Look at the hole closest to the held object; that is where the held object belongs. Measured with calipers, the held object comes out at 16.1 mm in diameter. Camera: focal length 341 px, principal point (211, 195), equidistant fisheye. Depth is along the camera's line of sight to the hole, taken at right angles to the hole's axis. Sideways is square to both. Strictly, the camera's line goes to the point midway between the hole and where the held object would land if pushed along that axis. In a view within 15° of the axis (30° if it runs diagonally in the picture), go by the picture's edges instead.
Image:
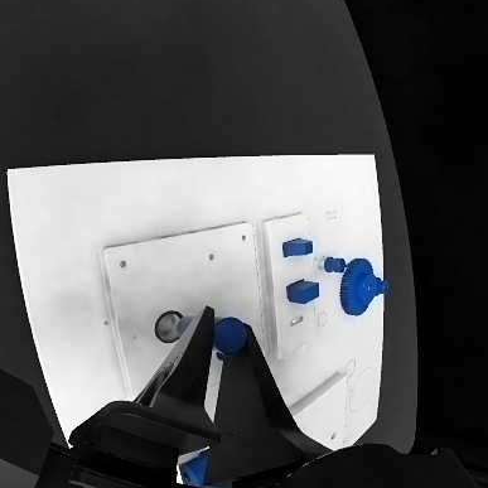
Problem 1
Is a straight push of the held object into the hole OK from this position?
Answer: No. Tilt the held object's rear end 5° down in the image and 17° away from the camera, pivoting on its leading end. Move the held object 4.5 mm down in the image and 5.0 mm away from the camera. Then guide it straight in.
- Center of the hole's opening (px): (170, 327)
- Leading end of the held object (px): (190, 328)
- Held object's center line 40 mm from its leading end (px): (221, 334)
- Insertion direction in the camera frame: [-0.59, 0.06, 0.80]
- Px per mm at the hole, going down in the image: 1.6
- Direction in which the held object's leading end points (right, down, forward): [-0.39, 0.29, 0.87]
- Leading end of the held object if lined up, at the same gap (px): (193, 339)
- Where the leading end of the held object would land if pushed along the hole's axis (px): (167, 317)
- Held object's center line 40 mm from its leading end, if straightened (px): (238, 349)
